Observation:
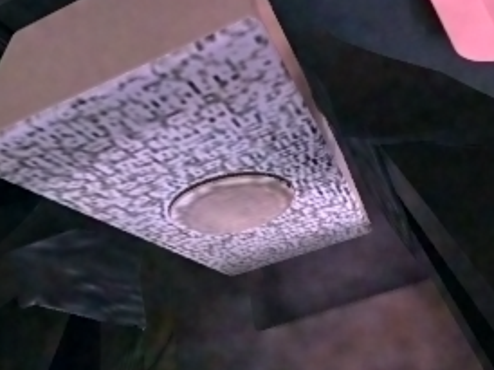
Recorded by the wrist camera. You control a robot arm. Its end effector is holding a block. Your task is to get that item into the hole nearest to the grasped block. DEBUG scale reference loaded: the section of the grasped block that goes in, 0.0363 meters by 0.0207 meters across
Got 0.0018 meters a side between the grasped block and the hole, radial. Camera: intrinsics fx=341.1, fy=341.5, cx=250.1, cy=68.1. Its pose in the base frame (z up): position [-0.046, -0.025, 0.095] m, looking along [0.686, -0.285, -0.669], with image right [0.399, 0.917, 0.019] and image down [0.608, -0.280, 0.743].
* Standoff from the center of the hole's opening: 0.14 cm
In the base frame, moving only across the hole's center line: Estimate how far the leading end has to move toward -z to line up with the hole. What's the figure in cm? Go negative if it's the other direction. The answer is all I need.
-0.84
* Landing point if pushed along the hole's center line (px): (290, 214)
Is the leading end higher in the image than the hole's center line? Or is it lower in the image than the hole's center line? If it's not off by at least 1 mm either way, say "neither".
Higher
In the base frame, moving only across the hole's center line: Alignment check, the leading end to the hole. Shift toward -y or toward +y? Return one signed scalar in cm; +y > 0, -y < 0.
0.69
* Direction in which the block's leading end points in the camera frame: [0.39, 0.61, 0.69]
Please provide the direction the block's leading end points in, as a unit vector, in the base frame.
[1.00, -0.01, -0.01]
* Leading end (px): (288, 212)
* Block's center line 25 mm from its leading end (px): (251, 174)
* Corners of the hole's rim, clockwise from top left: (238, 222), (379, 170), (433, 277), (255, 332)
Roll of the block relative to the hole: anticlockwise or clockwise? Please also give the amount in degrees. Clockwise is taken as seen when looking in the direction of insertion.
1 deg clockwise
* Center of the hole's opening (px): (321, 246)
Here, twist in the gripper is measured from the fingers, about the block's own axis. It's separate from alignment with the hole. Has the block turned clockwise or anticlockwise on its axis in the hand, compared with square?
Clockwise
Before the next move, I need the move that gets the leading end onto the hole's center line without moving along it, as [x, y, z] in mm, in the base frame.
[0.0, 6.9, 8.4]
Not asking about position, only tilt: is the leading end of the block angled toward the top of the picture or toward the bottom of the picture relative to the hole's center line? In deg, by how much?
0 deg
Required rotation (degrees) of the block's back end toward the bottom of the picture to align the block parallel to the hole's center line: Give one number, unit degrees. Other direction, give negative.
0
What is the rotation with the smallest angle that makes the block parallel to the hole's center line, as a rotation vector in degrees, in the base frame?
[0, 0, 1]
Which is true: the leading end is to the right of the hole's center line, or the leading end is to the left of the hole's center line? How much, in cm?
0.70 cm left
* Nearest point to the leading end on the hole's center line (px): (320, 244)
